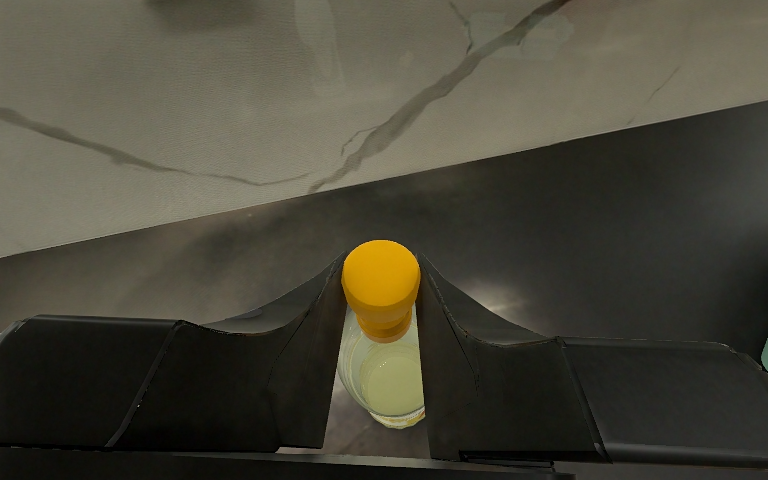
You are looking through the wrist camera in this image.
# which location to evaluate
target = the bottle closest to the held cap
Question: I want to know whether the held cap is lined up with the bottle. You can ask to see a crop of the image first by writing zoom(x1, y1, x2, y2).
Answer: zoom(300, 220, 430, 350)
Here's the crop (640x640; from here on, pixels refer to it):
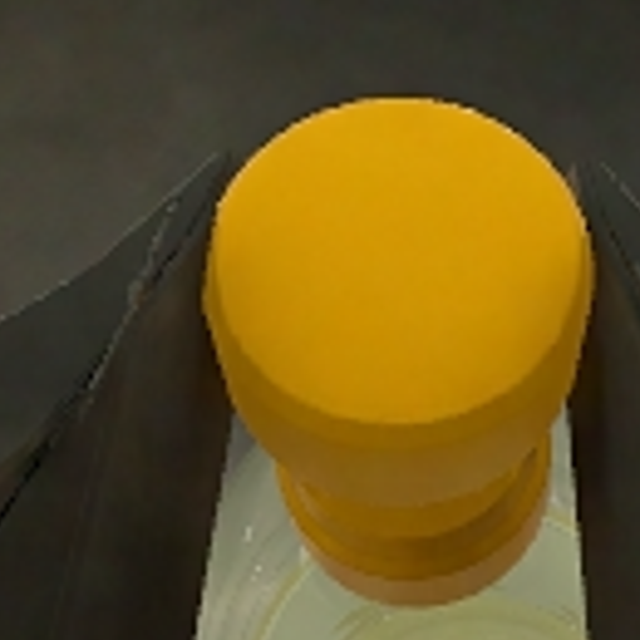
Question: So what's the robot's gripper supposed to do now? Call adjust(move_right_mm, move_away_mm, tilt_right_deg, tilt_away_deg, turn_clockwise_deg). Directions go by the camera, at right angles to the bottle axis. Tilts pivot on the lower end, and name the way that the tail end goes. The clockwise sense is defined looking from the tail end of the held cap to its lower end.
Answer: adjust(-0.6, 3.4, -3, 3, 0)
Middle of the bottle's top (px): [408, 415]
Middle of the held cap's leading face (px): [399, 330]
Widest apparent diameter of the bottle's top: 251 px
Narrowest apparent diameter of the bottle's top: 232 px
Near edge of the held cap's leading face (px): [428, 506]
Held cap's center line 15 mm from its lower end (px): [397, 255]
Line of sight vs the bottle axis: 24.0°
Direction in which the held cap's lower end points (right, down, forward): [0.01, 0.55, 0.84]
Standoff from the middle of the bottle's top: 26.4 mm
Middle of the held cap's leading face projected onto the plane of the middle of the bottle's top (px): [418, 444]
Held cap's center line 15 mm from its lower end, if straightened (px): [386, 248]
